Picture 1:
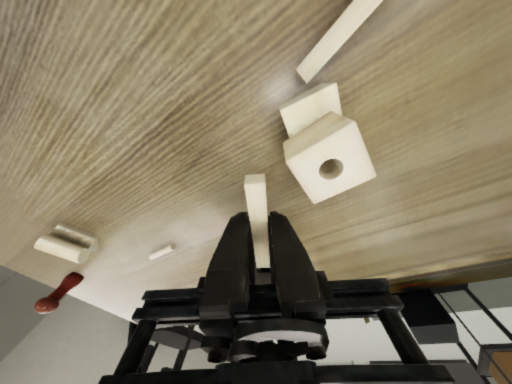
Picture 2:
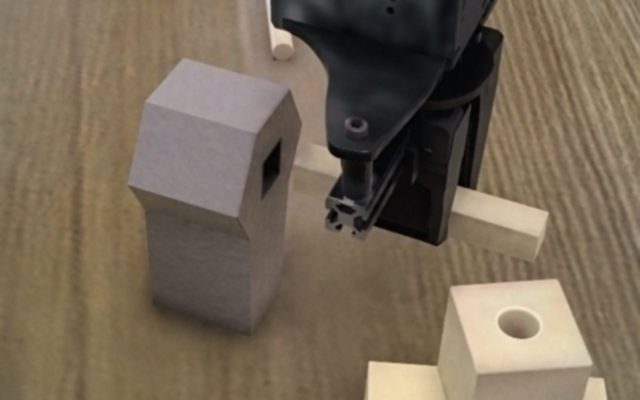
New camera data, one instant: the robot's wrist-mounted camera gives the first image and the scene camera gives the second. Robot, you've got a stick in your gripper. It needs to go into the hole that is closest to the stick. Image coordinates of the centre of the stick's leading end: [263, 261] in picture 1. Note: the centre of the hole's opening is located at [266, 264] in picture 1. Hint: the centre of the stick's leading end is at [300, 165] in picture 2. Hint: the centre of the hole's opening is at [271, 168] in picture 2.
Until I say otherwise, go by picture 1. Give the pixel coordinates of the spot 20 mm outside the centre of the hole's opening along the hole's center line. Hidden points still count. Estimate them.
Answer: [264, 247]
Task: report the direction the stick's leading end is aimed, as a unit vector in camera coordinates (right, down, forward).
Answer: [0.09, 0.83, 0.55]
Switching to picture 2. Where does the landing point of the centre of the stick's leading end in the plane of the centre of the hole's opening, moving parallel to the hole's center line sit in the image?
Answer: [273, 158]
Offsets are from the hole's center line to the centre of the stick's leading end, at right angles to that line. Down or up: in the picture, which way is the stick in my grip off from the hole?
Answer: up
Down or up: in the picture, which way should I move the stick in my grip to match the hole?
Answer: down
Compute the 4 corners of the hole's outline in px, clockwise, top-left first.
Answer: [280, 140], [278, 173], [262, 196], [263, 163]
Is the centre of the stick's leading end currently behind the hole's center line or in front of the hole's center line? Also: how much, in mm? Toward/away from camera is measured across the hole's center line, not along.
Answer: In front, 1 mm
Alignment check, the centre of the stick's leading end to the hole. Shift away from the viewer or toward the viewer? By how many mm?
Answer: Away, 1 mm
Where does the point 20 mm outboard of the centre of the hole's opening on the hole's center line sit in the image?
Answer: [338, 188]
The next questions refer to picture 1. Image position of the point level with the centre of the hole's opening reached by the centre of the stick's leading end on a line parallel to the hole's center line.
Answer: [264, 267]
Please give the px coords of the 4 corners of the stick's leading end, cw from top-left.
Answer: [256, 255], [270, 255], [270, 267], [256, 268]
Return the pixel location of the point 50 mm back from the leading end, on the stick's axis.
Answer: [257, 208]
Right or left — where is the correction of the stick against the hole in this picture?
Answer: Right
